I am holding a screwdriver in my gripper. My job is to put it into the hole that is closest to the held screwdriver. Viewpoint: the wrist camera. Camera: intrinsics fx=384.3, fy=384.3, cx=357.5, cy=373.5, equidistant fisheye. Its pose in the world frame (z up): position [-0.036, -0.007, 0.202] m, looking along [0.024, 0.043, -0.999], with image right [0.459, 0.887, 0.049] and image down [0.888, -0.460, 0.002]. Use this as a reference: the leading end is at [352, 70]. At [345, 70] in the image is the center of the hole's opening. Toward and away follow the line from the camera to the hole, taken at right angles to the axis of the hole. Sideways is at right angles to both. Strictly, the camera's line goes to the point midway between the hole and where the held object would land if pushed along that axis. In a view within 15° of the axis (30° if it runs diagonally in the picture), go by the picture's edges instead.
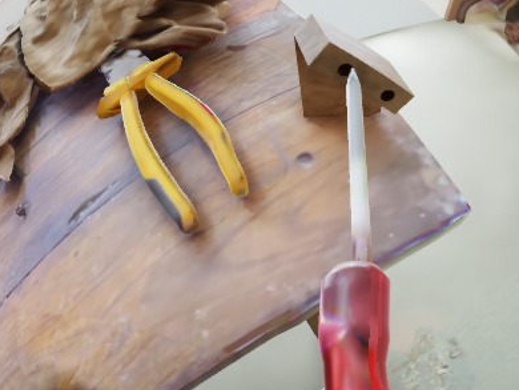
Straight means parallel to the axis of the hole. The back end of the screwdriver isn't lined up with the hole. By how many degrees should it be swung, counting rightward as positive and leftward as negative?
+16°

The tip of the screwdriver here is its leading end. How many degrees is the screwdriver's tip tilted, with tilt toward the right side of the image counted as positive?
16°

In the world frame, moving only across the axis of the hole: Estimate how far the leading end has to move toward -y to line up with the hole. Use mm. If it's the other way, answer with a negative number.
2.6

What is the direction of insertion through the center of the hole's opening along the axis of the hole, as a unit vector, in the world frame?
[-0.94, 0.20, -0.27]

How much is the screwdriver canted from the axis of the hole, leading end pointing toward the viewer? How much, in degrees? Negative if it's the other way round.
1

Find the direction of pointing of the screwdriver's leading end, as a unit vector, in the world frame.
[-0.88, 0.44, -0.15]

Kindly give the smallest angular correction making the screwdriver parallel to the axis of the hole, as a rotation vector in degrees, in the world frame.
[-5, -5, 14]
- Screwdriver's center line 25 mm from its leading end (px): [353, 106]
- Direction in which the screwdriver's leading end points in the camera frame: [-0.02, -0.99, 0.15]
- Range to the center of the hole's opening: 17.7 cm
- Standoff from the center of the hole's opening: 1.8 mm
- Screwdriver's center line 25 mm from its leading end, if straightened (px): [370, 99]
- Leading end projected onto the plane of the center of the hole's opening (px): [351, 68]
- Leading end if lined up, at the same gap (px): [346, 71]
